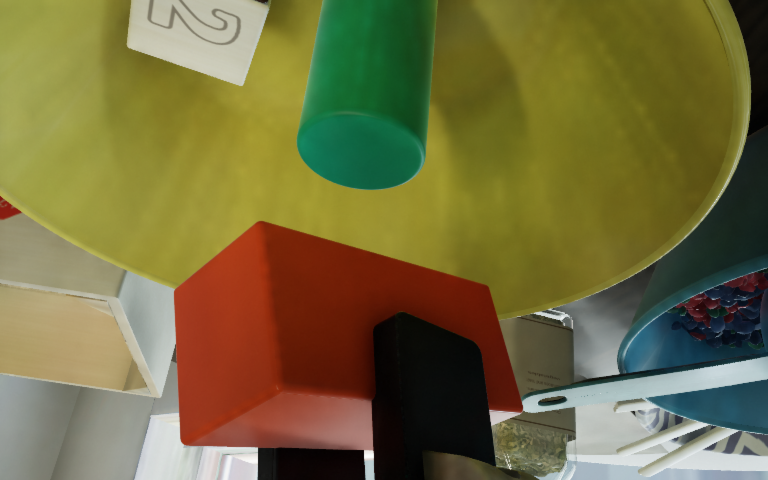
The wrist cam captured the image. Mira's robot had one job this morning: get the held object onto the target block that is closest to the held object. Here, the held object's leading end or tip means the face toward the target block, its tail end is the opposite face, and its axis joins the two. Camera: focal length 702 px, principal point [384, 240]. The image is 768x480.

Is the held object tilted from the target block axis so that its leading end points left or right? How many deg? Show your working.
Leading end at [342, 284]
20 mm back along its center line: [358, 379]
If it were straight, that would be at [328, 379]
The difference has a component of 29.3 px right
At about 5.33 px/mm, that's 29.3 / 5.33 = 5.5 mm
Its tail end leans asin(5.5 / 20) = 16° that way, so its leading end points left
So: left, 16°
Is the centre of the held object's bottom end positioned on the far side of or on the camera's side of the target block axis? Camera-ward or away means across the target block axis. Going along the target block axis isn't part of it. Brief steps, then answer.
Leading end at [342, 284], target block at [360, 155]
Gap along the axis ≈ 29.4 mm
Pushed straight on, it lands at [360, 165]
Its miss has a component of 9.5 px away from the camera
Scale that way ≈ 2.65 px/mm
Offset = 9.5 / 2.65 = 3.6 mm
So: far side
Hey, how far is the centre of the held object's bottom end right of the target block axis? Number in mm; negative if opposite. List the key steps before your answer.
Leading end at [342, 284], target block at [360, 155]
Gap along the axis ≈ 29.4 mm
Pushed straight on, it lands at [360, 165]
Its miss has a component of 1.8 px right
Scale that way ≈ 4.56 px/mm
Offset = 1.8 / 4.56 = 0.4 mm
So: 0.4
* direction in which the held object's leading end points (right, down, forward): [-0.17, -0.86, 0.48]
